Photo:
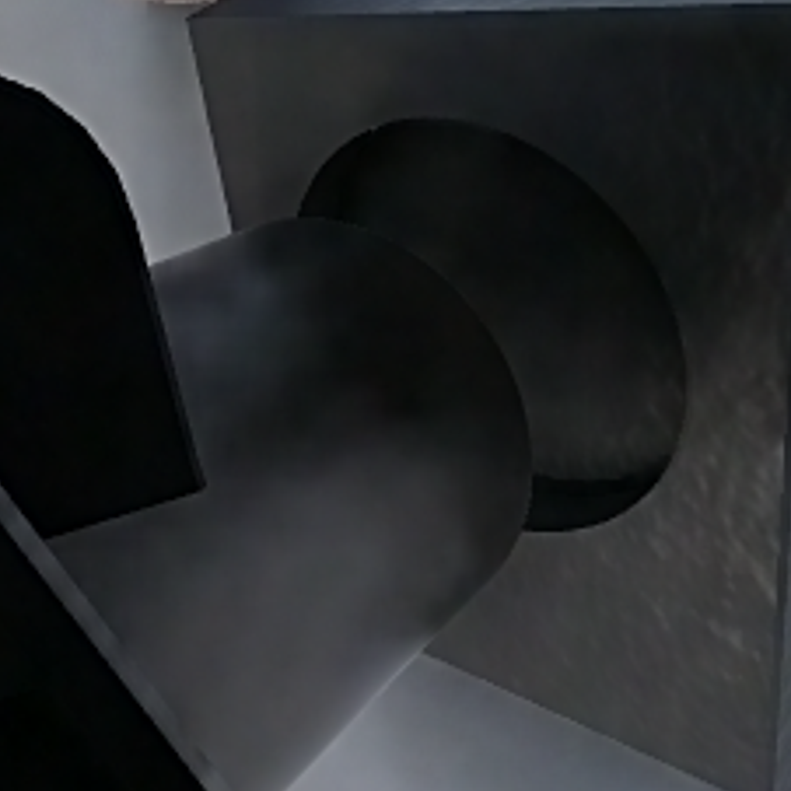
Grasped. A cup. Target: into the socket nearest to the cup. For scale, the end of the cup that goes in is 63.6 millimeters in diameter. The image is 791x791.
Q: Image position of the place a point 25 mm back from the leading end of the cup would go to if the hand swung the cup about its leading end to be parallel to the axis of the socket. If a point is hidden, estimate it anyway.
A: (216, 512)
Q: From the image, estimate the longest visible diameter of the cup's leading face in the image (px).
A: 424
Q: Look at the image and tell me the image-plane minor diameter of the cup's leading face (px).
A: 320
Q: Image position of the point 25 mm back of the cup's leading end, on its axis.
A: (226, 495)
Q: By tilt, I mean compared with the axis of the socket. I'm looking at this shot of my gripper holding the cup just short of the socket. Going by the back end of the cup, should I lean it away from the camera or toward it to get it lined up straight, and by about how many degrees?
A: Away from the camera, 10°
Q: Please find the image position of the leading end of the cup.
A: (338, 423)
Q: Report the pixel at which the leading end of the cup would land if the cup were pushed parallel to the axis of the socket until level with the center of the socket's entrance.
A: (411, 368)
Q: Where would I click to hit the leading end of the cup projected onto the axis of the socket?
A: (386, 397)
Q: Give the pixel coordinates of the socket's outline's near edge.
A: (623, 222)
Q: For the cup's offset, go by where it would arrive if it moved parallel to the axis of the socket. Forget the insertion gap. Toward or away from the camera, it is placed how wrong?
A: Too far away from the camera
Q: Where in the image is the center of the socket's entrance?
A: (463, 340)
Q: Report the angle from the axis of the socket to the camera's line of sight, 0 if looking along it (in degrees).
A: 48
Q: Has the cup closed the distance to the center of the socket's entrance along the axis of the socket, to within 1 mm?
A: No
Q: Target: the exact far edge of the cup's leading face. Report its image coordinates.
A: (227, 503)
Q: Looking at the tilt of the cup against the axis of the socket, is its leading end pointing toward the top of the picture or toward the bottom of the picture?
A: Down
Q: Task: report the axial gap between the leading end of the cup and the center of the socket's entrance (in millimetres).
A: 16.2
